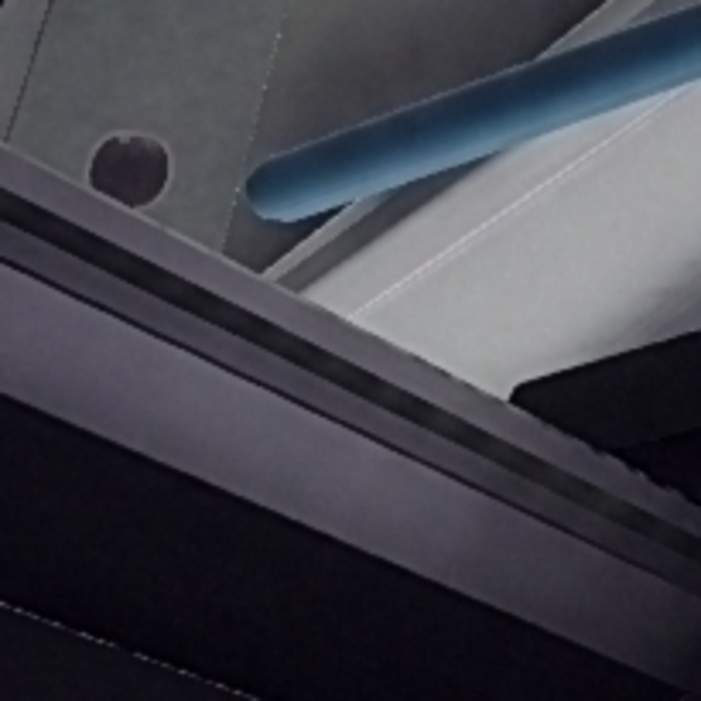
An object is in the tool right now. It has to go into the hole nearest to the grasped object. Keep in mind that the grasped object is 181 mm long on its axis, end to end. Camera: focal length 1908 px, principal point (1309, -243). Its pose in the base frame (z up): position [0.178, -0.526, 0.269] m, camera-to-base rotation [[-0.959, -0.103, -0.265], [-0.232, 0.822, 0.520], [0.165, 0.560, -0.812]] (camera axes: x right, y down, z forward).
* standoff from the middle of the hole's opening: 35.6 mm
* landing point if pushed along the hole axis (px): (148, 235)
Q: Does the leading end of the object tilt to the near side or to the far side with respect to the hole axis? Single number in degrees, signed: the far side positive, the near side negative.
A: -6.0
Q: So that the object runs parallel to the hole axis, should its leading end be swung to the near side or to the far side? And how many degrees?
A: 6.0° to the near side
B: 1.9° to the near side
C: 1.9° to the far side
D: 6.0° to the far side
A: D
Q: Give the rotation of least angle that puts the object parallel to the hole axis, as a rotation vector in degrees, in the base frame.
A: [-3, 4, 4]
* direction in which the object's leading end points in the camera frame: [-0.82, 0.31, 0.48]
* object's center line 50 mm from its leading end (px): (548, 94)
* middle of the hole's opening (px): (129, 170)
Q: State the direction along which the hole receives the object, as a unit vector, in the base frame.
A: [0.55, 0.71, -0.43]
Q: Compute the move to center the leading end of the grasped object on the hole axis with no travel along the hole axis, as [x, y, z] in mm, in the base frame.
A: [3.2, -5.8, -5.4]
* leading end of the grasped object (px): (277, 190)
